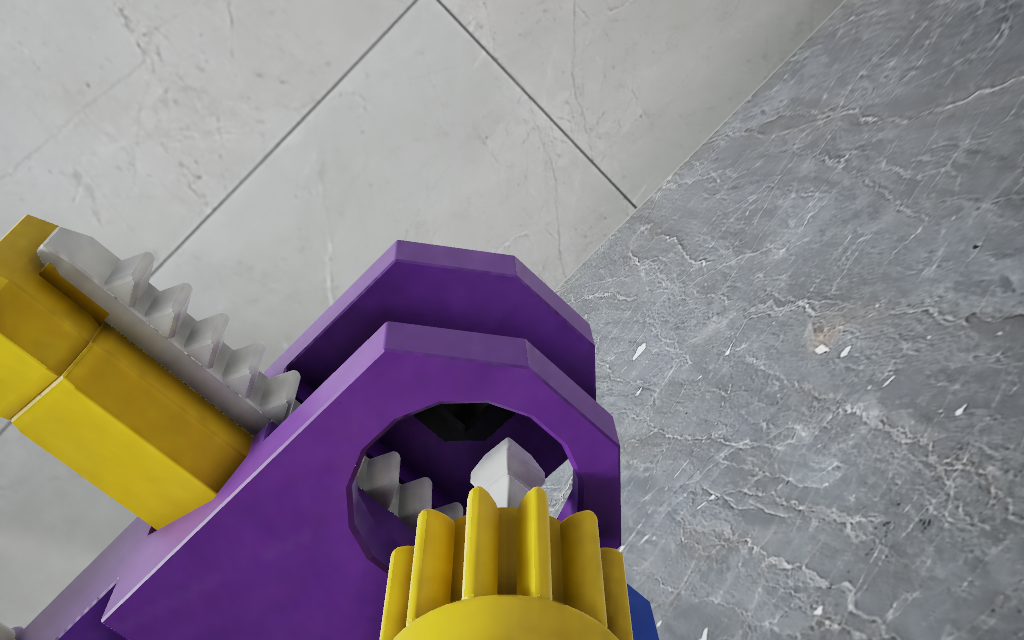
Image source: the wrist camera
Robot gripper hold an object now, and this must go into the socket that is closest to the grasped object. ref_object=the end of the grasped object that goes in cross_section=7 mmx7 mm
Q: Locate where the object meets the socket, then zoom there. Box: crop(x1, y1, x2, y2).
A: crop(360, 300, 700, 640)
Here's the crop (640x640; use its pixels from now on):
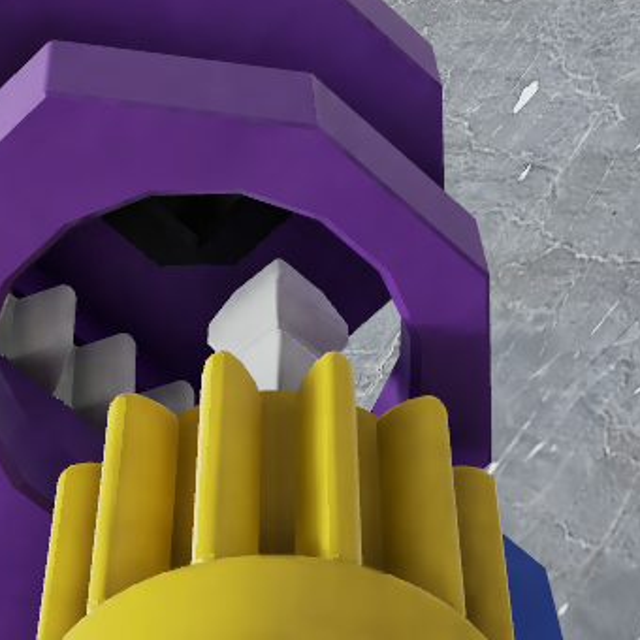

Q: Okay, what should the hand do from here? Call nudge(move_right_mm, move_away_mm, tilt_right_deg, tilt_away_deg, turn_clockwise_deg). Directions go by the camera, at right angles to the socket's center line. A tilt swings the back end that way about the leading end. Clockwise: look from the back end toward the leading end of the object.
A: nudge(-5.7, 1.7, 3, -5, 1)
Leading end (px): (278, 291)
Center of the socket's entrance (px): (195, 181)
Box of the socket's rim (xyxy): [126, 120, 263, 240]
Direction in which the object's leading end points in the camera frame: [0.00, -0.51, 0.86]
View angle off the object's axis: 37 deg
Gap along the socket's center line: 19.6 mm
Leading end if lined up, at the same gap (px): (198, 317)
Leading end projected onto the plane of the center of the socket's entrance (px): (266, 157)
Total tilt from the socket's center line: 6 deg
